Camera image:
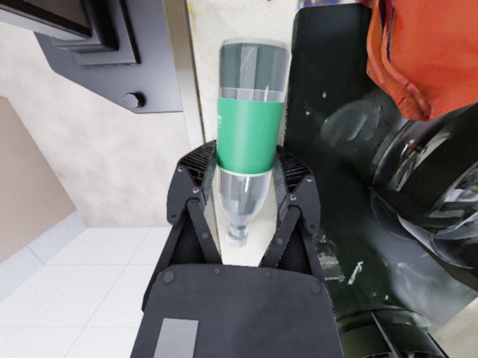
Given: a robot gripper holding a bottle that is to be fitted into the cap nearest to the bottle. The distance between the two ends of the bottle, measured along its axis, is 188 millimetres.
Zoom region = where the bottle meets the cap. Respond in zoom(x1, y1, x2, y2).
zoom(180, 160, 280, 260)
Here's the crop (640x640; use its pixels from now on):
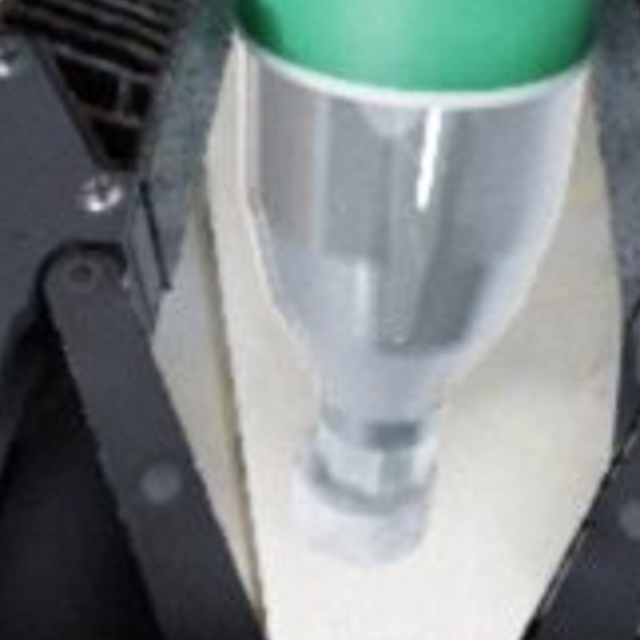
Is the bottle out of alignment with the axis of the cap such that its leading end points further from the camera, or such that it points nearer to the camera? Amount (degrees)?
further, 0.1°
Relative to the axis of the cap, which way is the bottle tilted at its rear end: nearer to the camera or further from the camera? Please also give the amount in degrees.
nearer, 0.1°
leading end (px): [376, 449]
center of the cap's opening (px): [366, 459]
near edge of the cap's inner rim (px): [361, 508]
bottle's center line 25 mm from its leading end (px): [385, 354]
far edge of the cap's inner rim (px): [370, 415]
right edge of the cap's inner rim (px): [428, 466]
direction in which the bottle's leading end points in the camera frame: [-0.07, 0.88, 0.47]
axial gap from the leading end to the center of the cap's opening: 2.8 mm
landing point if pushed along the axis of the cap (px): [375, 459]
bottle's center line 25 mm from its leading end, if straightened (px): [386, 353]
